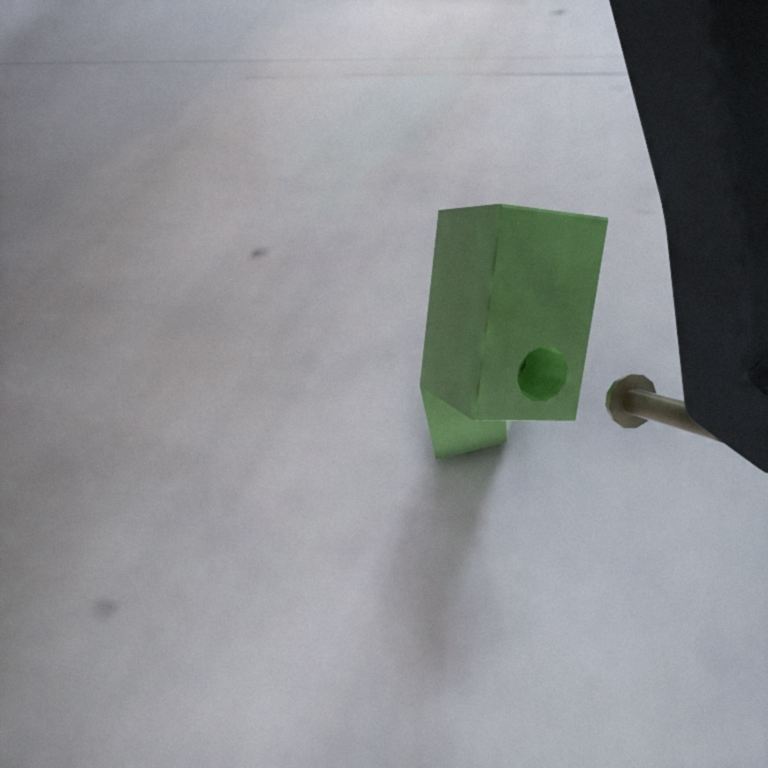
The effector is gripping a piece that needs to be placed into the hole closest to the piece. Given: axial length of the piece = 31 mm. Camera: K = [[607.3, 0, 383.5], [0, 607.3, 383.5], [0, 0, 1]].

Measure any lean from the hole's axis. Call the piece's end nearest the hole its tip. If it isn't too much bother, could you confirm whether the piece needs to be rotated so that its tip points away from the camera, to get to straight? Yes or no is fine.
No
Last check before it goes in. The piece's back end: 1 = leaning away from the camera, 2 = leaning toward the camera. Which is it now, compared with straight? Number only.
2
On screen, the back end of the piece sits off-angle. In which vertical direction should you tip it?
Down
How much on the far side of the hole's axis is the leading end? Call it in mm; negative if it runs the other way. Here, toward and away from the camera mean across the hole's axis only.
-1
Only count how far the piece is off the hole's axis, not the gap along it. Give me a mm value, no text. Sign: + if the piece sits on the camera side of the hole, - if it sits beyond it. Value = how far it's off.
1
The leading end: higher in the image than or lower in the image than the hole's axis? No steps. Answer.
higher
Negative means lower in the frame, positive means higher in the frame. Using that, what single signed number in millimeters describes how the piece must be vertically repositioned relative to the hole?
-1 mm
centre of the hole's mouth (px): [542, 374]
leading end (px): [622, 398]
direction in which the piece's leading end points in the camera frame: [-0.27, -0.15, 0.95]
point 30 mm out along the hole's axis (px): [629, 408]
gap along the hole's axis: 29 mm
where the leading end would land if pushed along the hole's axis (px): [541, 368]
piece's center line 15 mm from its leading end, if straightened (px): [682, 421]
